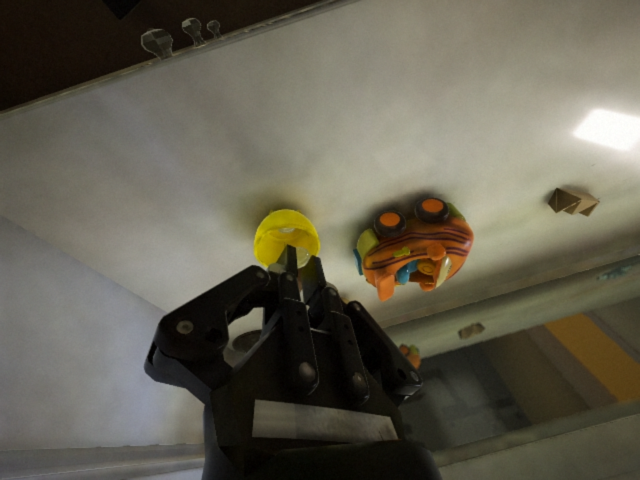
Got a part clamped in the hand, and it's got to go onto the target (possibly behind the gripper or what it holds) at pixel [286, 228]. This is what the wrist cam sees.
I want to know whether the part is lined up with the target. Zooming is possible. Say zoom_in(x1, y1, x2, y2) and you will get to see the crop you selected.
zoom_in(240, 190, 340, 290)
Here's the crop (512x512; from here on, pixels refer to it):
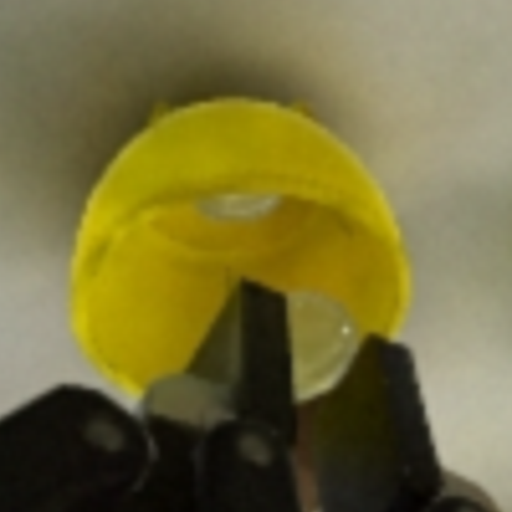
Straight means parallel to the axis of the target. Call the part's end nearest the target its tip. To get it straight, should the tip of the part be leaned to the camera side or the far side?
Lean it 15° to the camera side.
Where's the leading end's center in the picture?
[296, 338]
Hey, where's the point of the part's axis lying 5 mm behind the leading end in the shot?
[298, 355]
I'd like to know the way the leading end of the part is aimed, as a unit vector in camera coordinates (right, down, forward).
[-0.16, -0.50, 0.85]
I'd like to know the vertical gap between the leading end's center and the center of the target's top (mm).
36.2 mm
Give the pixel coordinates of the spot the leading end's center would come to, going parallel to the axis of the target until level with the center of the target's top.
[272, 191]
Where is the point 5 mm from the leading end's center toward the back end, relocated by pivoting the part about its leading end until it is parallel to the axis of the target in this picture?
[300, 361]
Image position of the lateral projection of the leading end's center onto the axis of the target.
[258, 343]
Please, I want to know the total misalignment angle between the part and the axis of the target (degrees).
15 degrees
